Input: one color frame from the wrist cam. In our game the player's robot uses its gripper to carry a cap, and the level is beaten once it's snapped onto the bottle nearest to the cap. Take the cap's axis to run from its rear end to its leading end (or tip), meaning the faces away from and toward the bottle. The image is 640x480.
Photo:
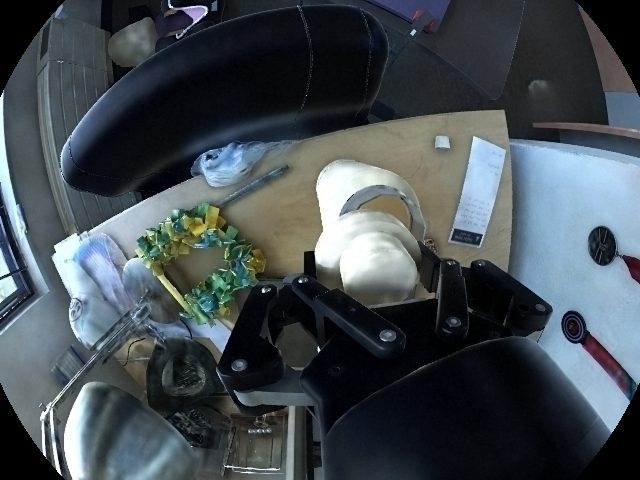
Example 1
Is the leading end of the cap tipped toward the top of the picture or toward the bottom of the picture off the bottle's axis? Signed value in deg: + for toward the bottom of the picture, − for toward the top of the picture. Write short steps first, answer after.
Leading end at [363, 255]
30 mm back along its center line: [373, 279]
If it were straight, that would be at [373, 275]
The difference has a component of 3.9 px toward the bottom of the picture
At about 1.43 px/mm, that's 3.9 / 1.43 = 2.7 mm
Its rear end leans asin(2.7 / 30) = 5° that way, so its leading end points toward the top of the picture
Answer: -5
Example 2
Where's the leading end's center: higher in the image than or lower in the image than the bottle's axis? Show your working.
Leading end at [363, 255], bottle at [387, 236]
Gap along the axis ≈ 5.6 mm
Pushed straight on, it lands at [362, 251]
Its miss has a component of 15.3 px toward the bottom of the picture
Scale that way ≈ 1.27 px/mm
Offset = 15.3 / 1.27 = 12.0 mm
Answer: lower
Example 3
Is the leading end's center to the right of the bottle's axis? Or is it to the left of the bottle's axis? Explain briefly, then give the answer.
Leading end at [363, 255], bottle at [387, 236]
Gap along the axis ≈ 5.6 mm
Pushed straight on, it lands at [362, 251]
Its miss has a component of 23.6 px to the left
Scale that way ≈ 1.31 px/mm
Offset = 23.6 / 1.31 = 18.0 mm
Answer: left
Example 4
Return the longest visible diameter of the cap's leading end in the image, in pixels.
98
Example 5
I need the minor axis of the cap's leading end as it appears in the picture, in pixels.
82
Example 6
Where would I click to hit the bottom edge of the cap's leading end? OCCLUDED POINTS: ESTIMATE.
[359, 293]
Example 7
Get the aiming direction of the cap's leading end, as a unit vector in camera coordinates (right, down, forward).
[-0.04, -0.45, 0.89]
